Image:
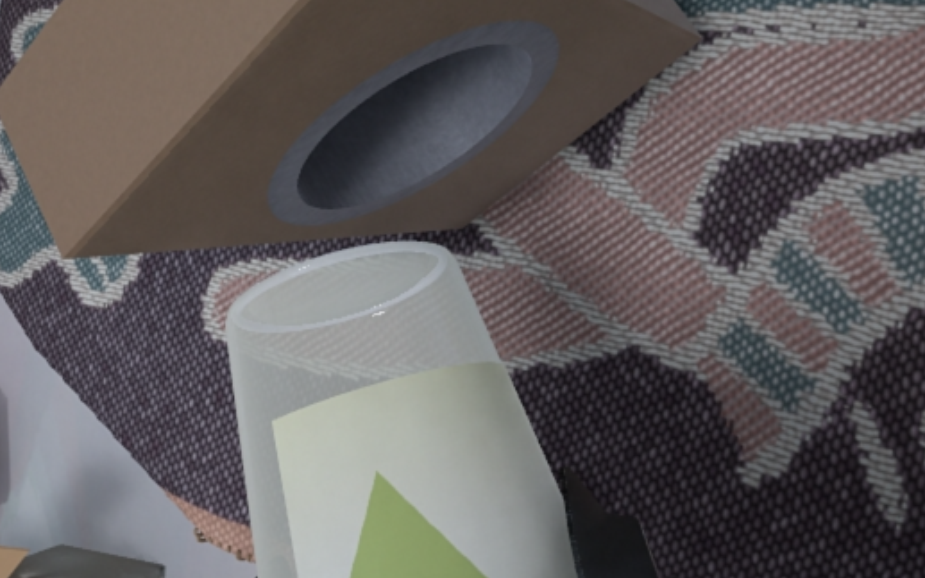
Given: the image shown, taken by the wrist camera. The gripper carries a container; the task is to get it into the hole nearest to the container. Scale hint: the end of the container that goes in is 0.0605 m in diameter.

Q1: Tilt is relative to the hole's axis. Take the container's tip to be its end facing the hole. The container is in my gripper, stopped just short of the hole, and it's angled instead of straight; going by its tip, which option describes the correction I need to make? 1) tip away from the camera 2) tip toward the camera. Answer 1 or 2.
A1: 2
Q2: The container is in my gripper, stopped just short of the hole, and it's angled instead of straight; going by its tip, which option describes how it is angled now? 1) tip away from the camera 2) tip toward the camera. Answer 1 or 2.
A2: 1
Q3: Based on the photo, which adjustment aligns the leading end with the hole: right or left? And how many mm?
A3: right, 33.9 mm
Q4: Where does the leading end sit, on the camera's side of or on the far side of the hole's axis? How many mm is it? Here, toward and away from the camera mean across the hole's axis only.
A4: far side, 12.5 mm
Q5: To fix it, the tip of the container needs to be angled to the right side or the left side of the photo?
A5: It needs to be angled to the left side.
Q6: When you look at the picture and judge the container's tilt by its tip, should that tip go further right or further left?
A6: The tip should go further left.
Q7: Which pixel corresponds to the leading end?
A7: (336, 284)
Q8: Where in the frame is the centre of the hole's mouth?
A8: (417, 133)
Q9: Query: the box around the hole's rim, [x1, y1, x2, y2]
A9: [297, 44, 532, 209]
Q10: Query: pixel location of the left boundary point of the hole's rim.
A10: (301, 199)
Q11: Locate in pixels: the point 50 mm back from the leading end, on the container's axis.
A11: (398, 495)
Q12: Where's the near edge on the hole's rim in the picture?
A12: (399, 77)
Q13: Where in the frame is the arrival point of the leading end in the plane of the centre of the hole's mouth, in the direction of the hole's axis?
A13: (301, 221)
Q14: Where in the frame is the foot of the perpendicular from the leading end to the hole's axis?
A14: (456, 198)
